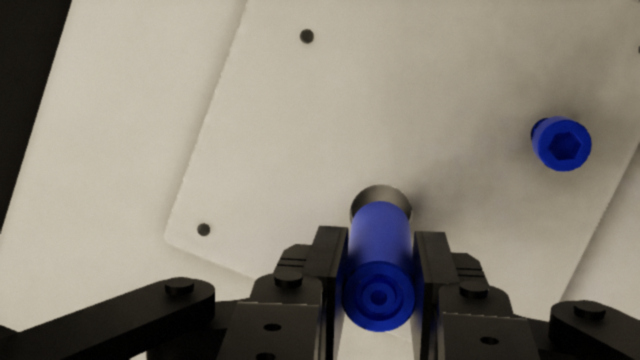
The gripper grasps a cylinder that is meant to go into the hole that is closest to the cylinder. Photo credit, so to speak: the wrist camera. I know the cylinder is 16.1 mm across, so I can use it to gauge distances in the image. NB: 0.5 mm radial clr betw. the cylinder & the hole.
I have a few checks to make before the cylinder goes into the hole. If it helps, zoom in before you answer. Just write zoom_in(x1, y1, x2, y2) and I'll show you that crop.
zoom_in(290, 140, 460, 310)
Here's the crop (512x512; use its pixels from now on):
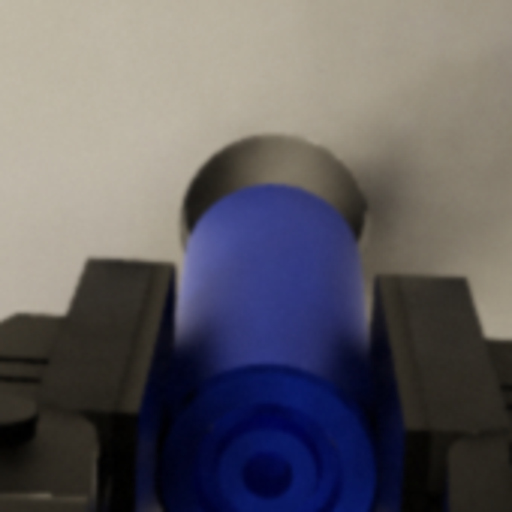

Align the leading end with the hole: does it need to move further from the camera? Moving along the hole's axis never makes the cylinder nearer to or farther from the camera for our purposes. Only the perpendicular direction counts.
no

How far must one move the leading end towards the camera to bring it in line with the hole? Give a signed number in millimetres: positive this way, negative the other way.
3.0

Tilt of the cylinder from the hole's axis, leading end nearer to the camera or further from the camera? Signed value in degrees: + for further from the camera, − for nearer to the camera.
-1

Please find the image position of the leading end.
(272, 268)

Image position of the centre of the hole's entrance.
(274, 226)

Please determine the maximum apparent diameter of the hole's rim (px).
188 px

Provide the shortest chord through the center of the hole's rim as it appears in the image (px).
179 px

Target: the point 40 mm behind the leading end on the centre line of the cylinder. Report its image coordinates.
(268, 427)

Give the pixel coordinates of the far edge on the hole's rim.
(272, 316)

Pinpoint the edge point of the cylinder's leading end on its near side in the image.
(274, 182)

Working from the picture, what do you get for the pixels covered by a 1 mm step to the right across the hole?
10.9

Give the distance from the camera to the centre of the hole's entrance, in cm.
21.2 cm

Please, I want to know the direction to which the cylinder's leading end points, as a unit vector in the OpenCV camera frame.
[0.08, -0.23, 0.97]

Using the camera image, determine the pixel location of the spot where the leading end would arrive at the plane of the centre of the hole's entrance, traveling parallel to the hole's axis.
(272, 257)
